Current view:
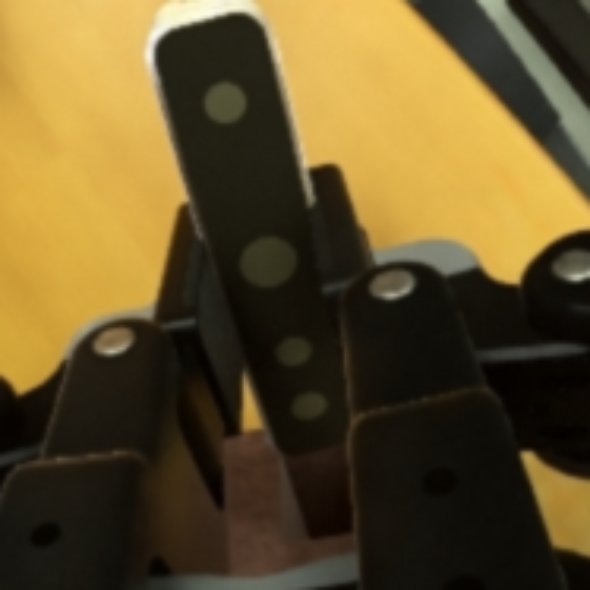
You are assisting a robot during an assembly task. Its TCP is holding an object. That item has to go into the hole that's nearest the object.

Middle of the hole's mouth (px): (326, 486)
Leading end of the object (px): (310, 410)
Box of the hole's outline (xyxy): [279, 433, 381, 544]
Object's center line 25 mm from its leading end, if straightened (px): (284, 312)
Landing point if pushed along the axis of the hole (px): (323, 456)

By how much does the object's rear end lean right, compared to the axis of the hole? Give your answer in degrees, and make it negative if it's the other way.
-1

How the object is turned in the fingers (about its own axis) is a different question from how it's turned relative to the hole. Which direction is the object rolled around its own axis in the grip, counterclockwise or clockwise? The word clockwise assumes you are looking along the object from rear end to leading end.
Counterclockwise

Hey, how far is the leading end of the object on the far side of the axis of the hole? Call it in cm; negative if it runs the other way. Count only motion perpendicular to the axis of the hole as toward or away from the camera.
0.84

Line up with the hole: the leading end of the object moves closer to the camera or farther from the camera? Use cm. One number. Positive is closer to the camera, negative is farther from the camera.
0.84

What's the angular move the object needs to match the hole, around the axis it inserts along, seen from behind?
7 degrees clockwise
